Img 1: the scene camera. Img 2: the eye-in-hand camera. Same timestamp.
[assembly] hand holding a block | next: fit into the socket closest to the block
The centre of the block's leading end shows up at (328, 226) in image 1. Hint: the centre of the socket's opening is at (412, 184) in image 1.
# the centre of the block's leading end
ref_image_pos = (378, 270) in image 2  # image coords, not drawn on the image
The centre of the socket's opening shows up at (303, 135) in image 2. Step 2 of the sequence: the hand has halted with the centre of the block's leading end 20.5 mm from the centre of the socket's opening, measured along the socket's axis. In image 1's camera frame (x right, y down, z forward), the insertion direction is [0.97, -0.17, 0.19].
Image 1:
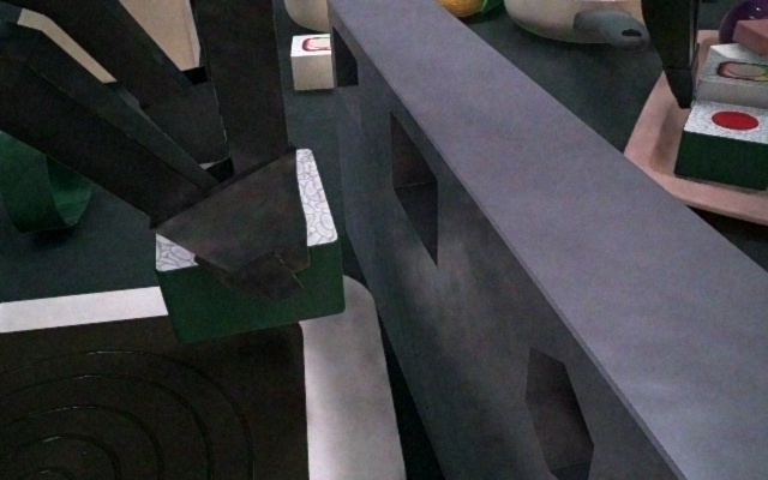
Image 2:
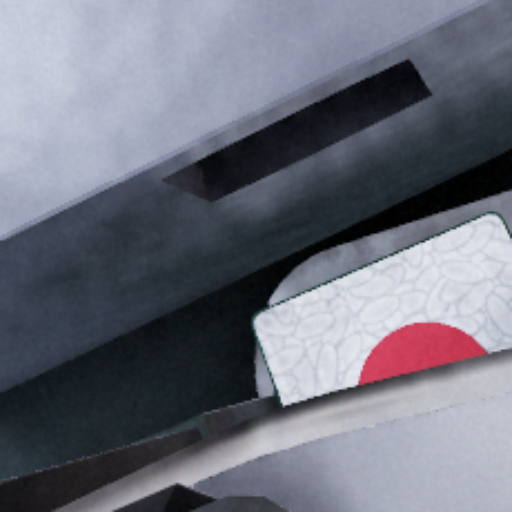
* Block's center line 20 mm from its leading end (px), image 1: (241, 241)
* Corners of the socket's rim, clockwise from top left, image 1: (389, 107), (437, 177), (437, 270), (393, 189)
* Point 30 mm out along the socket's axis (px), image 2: (389, 337)
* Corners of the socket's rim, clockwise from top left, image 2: (157, 179), (408, 57), (433, 96), (212, 202)
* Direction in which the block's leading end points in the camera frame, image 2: [-0.37, -0.86, 0.36]
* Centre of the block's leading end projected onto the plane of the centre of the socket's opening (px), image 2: (322, 140)
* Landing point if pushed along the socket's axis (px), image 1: (414, 212)
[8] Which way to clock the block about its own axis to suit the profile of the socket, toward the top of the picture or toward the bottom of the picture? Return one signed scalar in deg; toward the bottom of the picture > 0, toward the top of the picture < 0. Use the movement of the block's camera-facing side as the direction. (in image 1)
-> -7
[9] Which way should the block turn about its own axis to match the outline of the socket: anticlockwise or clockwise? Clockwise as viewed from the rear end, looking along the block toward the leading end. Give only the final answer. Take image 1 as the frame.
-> Anticlockwise
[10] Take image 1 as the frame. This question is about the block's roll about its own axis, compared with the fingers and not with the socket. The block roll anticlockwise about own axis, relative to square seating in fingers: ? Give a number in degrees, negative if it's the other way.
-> -9
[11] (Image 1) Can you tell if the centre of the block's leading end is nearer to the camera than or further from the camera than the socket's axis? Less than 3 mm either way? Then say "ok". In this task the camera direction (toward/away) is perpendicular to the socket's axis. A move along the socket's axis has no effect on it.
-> ok
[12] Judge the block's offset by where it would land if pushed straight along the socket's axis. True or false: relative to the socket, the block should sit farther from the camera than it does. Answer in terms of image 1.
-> False
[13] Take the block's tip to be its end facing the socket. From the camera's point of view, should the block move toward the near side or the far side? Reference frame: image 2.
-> Toward the near side.
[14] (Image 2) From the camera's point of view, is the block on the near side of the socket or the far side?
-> The far side.
